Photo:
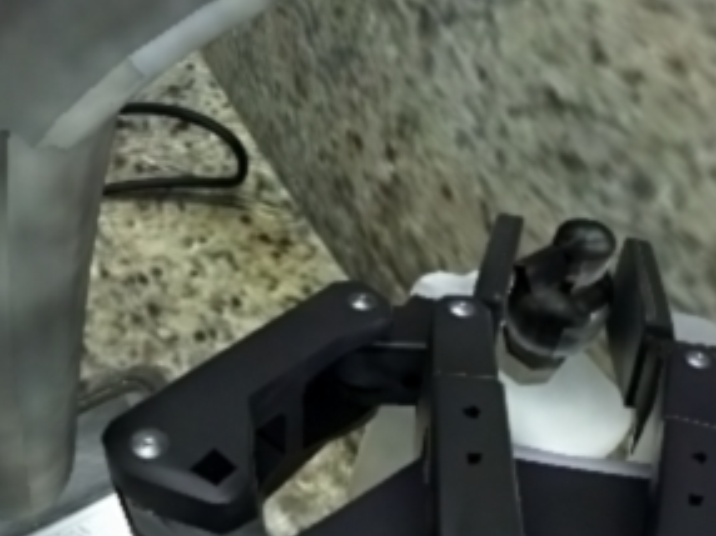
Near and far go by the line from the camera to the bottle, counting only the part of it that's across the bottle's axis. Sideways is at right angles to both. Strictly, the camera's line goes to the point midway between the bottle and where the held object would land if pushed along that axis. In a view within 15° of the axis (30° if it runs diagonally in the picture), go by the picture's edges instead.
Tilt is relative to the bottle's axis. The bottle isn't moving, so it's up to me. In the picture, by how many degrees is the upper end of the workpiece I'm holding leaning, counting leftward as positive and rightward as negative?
7°
